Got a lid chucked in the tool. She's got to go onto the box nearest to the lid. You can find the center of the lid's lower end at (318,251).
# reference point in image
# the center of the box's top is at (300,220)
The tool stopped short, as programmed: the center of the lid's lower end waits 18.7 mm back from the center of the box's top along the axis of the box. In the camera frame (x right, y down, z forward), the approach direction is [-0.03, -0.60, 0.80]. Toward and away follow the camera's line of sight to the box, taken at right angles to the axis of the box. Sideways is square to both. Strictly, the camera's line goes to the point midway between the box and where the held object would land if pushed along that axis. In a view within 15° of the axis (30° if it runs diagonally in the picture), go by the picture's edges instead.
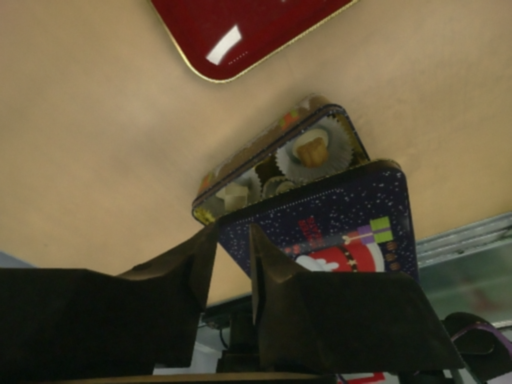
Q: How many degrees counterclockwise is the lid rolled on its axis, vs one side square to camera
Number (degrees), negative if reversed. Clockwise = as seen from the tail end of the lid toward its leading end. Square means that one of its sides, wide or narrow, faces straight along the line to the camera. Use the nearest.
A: 10
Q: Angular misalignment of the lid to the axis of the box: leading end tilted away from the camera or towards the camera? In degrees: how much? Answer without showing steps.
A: Away, 5 degrees
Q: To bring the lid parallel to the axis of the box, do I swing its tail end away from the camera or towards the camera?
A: Away
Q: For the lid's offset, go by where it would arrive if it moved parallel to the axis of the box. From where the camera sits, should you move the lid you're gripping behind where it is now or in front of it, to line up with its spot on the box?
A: In front
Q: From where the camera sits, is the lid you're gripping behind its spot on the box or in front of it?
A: Behind
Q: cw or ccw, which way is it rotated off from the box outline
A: cw
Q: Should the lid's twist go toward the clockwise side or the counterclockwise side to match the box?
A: counterclockwise
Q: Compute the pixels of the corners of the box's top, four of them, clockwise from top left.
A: (184,212), (343,99), (403,226), (278,279)
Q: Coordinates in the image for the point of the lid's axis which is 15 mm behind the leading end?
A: (320,263)
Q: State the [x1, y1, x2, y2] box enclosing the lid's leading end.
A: [204, 147, 418, 303]
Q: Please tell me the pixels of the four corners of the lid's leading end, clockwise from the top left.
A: (204,218), (401,147), (418,280), (276,303)
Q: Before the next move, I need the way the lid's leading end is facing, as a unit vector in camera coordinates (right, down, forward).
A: [0.09, -0.57, 0.82]
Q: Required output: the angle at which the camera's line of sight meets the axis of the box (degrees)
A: 47 degrees
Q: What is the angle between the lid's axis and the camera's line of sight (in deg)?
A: 52 degrees
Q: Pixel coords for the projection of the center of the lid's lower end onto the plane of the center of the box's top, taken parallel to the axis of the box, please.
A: (313,237)
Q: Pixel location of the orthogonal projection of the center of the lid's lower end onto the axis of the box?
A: (303,233)
